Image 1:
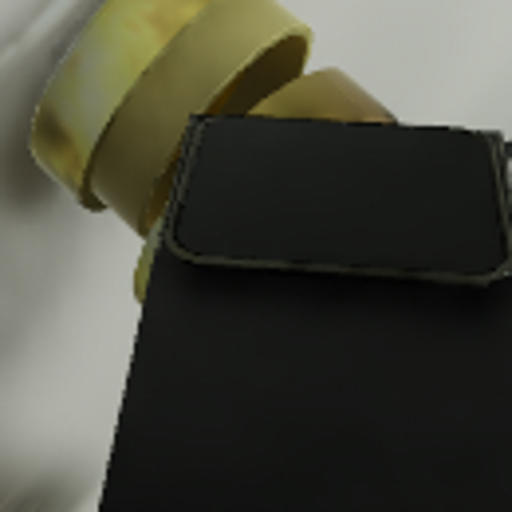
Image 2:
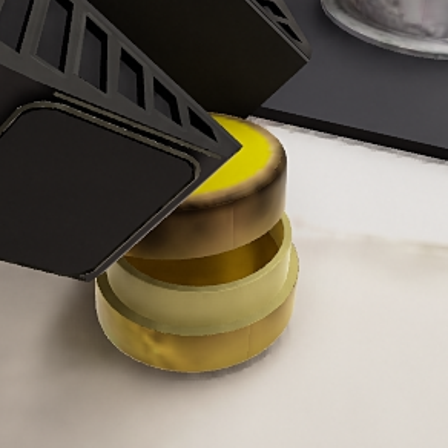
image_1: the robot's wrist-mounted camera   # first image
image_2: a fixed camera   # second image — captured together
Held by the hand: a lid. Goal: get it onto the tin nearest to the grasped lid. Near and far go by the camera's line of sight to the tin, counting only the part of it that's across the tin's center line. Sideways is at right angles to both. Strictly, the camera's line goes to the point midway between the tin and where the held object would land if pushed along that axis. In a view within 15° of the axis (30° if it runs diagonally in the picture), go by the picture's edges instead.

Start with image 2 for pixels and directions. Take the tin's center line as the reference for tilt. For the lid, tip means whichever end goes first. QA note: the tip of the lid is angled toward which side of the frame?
Right

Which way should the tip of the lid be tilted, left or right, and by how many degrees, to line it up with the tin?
Left, 3 degrees

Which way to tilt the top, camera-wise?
Toward the camera.

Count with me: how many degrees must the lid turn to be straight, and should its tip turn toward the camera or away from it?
7 degrees, away from the camera.

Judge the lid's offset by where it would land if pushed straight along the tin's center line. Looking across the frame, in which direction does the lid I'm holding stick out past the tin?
To the left.
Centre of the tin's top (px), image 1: (231, 132)
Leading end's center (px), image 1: (249, 189)
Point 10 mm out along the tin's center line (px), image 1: (306, 197)
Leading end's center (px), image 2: (181, 200)
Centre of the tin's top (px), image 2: (201, 228)
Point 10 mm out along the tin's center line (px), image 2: (204, 172)
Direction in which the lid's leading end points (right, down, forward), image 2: [-0.07, 0.93, 0.37]
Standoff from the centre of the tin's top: 5 mm
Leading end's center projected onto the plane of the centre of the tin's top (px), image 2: (180, 227)
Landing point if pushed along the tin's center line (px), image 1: (212, 156)
